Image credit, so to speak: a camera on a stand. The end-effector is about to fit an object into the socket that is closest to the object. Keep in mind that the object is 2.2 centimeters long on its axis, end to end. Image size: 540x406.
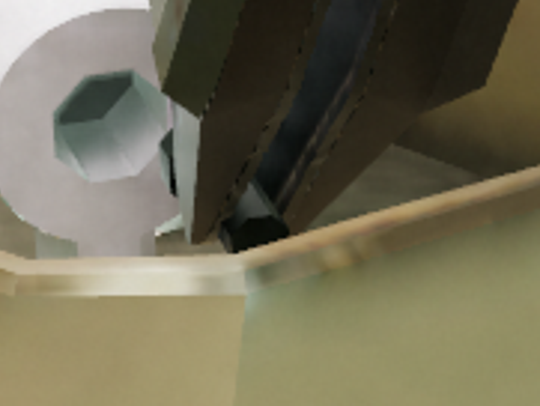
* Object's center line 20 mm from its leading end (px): (256, 237)
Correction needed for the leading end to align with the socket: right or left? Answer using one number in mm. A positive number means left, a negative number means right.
8.2
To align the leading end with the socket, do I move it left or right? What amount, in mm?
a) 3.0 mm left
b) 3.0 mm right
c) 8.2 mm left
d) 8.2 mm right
c
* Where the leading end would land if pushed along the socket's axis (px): (193, 139)
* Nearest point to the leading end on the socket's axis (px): (119, 140)
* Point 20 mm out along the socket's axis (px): (166, 215)
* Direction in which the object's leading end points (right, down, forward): [-0.24, -0.37, 0.90]
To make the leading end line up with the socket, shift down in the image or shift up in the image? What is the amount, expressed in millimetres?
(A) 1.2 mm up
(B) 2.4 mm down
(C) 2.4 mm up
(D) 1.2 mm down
C
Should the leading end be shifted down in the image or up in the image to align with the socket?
Up
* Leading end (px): (202, 153)
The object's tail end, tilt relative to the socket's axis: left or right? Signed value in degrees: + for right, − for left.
-1.4
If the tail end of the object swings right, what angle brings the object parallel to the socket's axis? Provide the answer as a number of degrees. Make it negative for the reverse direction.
1.4
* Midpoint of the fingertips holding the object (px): (222, 234)
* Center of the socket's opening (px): (110, 126)
